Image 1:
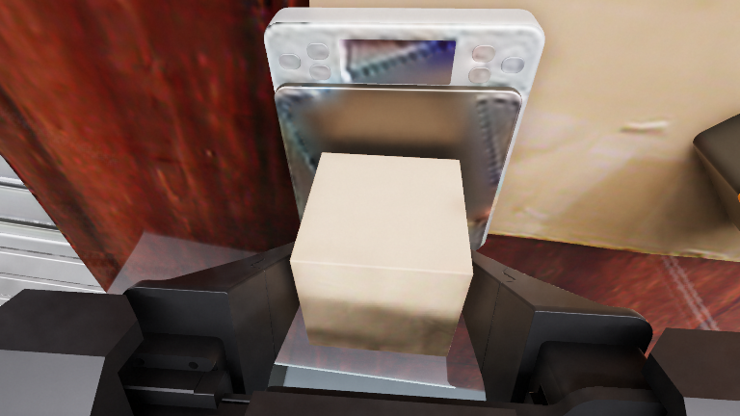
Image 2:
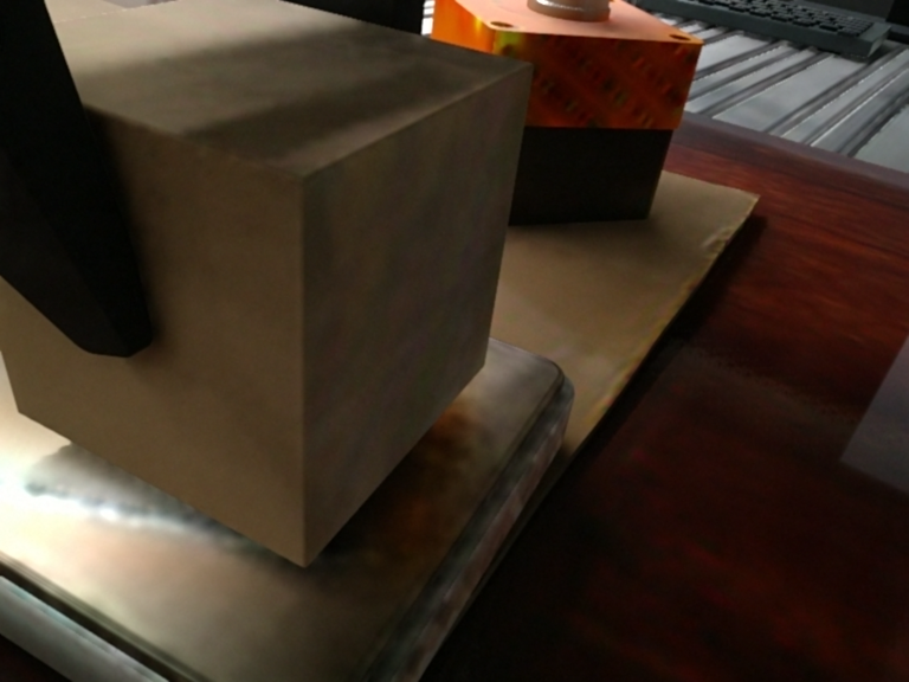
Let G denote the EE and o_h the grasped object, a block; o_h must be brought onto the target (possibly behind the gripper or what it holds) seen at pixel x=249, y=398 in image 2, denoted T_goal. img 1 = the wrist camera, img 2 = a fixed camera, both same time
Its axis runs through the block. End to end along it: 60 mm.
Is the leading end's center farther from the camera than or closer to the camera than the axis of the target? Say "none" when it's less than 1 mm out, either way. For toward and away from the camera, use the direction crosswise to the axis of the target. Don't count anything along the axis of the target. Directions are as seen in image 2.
Closer
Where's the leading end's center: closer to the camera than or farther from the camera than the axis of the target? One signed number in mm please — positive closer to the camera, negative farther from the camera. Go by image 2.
6.1
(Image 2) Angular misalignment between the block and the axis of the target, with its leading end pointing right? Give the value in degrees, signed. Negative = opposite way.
1
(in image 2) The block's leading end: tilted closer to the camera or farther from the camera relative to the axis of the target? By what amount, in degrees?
Farther, 1 degree
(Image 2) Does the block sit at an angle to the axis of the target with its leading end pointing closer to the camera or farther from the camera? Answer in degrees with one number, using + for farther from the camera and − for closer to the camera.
1
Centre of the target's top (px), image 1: (392, 184)
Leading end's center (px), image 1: (387, 205)
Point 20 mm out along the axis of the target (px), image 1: (391, 213)
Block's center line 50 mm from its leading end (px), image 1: (380, 293)
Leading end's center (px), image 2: (272, 387)
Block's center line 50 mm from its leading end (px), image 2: (262, 122)
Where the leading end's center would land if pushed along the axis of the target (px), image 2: (272, 417)
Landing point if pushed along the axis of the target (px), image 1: (388, 194)
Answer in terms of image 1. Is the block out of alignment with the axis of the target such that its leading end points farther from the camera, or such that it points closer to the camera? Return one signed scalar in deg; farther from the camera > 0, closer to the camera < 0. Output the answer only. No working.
0
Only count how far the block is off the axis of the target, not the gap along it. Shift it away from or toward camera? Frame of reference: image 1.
Toward
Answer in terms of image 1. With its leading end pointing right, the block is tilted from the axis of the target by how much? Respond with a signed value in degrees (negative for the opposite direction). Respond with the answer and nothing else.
1
